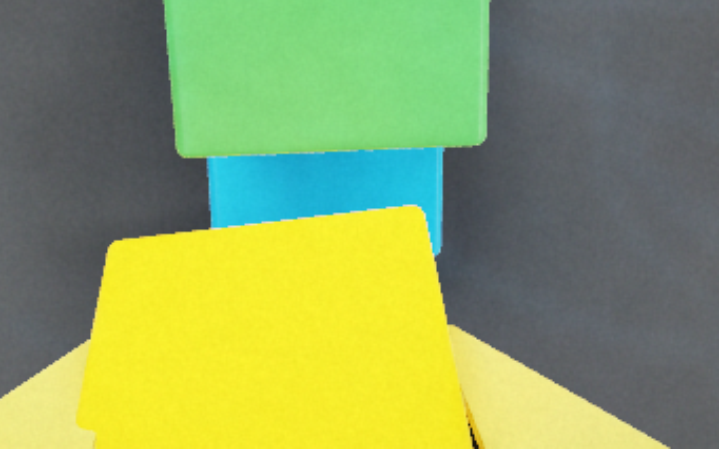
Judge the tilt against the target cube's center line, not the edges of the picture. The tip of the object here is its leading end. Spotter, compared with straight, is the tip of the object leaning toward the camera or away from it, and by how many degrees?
Toward the camera, 3°
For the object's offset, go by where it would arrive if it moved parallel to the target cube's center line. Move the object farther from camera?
Yes
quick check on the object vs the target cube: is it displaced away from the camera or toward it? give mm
toward the camera, 0.9 mm
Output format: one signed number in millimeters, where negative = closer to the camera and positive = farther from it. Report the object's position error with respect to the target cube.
-0.9
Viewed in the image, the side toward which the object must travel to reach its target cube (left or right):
Right
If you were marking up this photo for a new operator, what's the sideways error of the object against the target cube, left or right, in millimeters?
Left, 6.0 mm
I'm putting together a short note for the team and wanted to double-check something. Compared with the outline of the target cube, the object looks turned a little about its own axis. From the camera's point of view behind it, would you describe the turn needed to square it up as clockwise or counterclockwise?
Clockwise
